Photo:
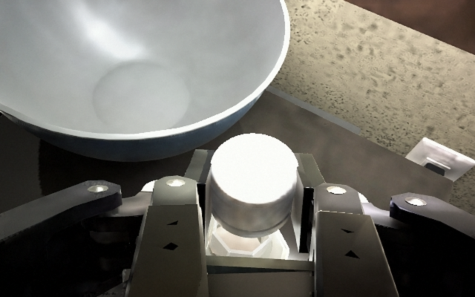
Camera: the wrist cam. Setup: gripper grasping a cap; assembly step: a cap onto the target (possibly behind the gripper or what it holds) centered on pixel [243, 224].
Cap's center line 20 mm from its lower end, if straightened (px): (261, 173)
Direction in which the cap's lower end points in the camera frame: [-0.02, 0.59, 0.81]
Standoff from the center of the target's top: 20.4 mm

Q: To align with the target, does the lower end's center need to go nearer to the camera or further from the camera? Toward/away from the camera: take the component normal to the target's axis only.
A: Nearer

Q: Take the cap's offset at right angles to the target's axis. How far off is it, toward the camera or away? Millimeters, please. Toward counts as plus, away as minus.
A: -2.1 mm
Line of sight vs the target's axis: 23°
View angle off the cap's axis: 29°

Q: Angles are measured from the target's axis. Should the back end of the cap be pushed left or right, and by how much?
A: Right, 7°

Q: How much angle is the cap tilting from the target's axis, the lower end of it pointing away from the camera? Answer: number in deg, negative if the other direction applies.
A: -1
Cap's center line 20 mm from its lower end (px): (254, 170)
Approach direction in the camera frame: [-0.13, 0.54, 0.83]
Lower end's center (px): (251, 199)
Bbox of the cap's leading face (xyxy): [209, 164, 293, 238]
